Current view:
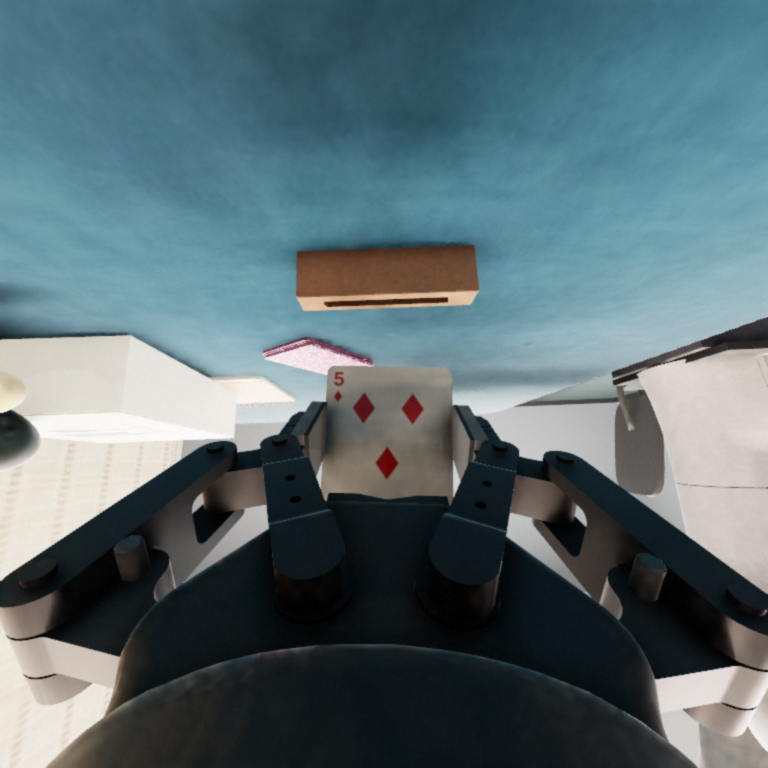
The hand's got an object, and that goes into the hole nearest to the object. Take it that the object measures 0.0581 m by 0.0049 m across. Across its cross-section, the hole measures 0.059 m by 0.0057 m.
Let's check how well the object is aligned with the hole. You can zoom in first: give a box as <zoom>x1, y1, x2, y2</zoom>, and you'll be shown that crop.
<zoom>290, 220, 600, 530</zoom>
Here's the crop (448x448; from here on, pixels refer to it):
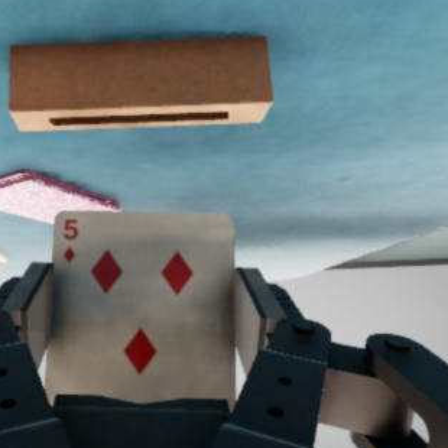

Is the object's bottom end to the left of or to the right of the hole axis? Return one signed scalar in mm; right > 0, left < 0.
0

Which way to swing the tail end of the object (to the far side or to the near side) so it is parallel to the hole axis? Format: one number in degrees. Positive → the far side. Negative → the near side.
-1

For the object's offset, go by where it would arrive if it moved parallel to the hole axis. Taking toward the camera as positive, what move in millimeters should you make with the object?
6 mm

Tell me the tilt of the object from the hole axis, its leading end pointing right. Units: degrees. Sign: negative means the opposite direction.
4

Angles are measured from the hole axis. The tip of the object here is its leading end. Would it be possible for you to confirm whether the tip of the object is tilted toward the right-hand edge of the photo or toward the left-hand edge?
It is tilted toward the right-hand edge.
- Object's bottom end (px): [145, 212]
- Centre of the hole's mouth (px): [140, 118]
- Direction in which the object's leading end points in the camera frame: [0.03, -0.98, 0.20]
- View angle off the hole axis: 64°
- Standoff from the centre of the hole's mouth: 30 mm
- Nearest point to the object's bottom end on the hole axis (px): [144, 208]
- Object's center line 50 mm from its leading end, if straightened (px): [152, 372]
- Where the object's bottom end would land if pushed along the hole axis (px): [140, 126]
